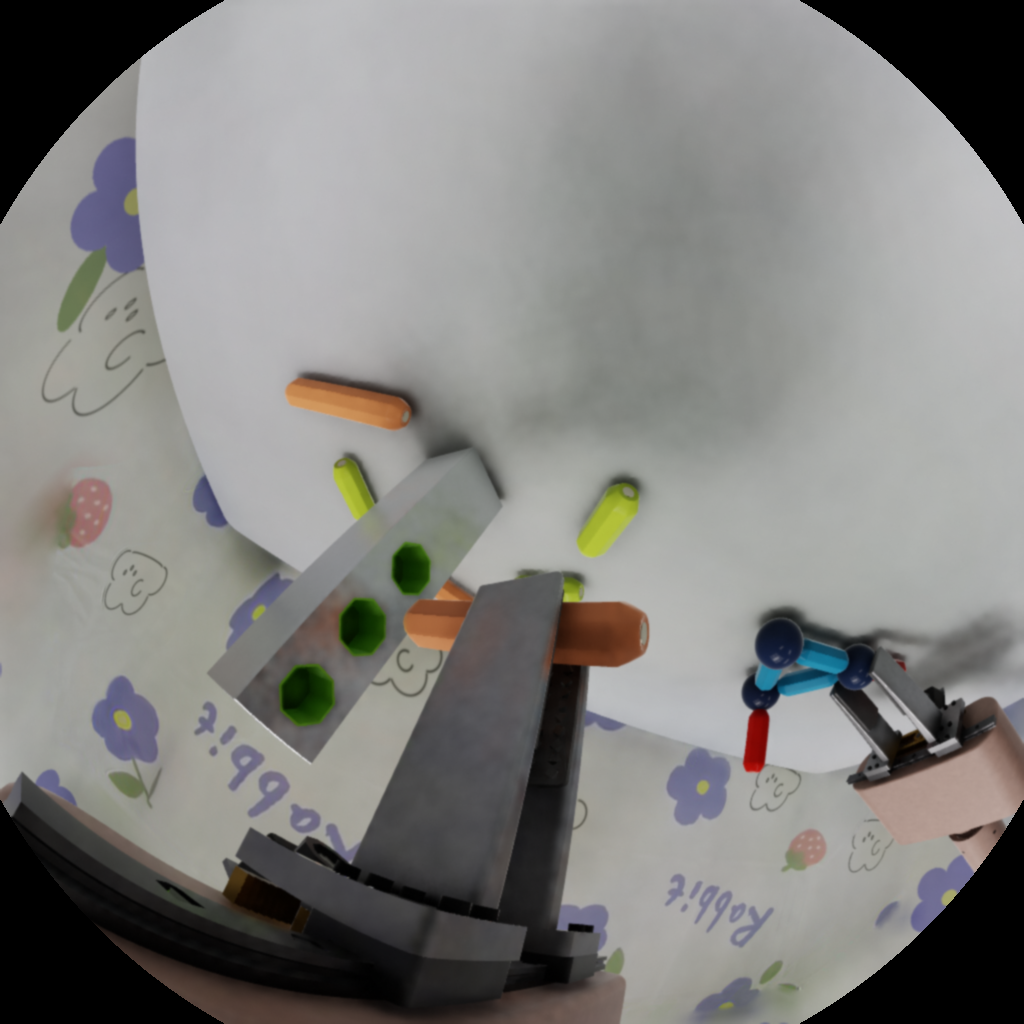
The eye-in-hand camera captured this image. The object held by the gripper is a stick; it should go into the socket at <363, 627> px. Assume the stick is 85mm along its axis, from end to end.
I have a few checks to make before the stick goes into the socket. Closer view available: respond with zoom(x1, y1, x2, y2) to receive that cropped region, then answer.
zoom(280, 500, 470, 690)
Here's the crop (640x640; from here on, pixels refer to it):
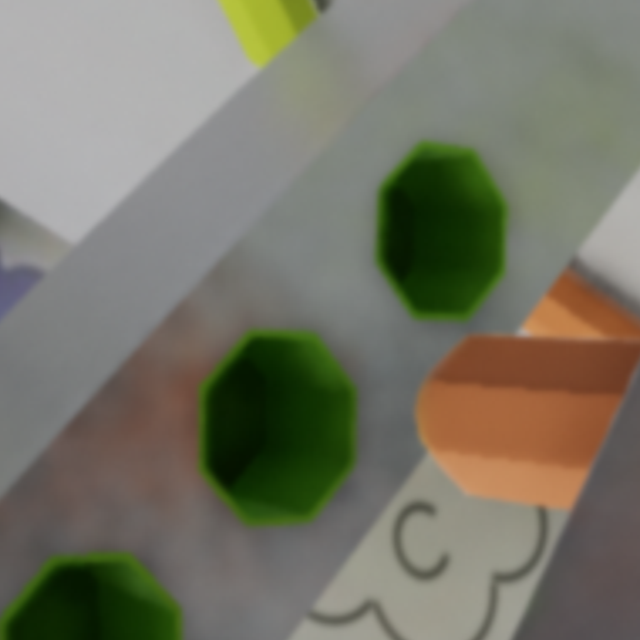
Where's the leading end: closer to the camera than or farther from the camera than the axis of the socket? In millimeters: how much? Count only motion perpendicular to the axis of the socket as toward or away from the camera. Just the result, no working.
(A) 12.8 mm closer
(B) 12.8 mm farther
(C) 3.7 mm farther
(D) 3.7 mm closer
B
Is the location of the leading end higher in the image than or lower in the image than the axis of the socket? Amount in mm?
4.8 mm higher
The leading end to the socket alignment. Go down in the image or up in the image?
Down
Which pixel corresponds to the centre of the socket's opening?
(280, 428)
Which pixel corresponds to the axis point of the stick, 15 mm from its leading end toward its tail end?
(550, 419)
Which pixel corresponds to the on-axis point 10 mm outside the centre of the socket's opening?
(334, 437)
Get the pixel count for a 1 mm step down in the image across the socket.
8.9
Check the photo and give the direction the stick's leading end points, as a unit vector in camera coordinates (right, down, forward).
[-0.83, 0.11, 0.55]
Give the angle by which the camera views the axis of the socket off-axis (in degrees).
36
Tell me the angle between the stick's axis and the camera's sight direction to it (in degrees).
43
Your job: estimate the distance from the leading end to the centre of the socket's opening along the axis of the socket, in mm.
13.9
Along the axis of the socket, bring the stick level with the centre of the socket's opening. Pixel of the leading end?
(372, 400)
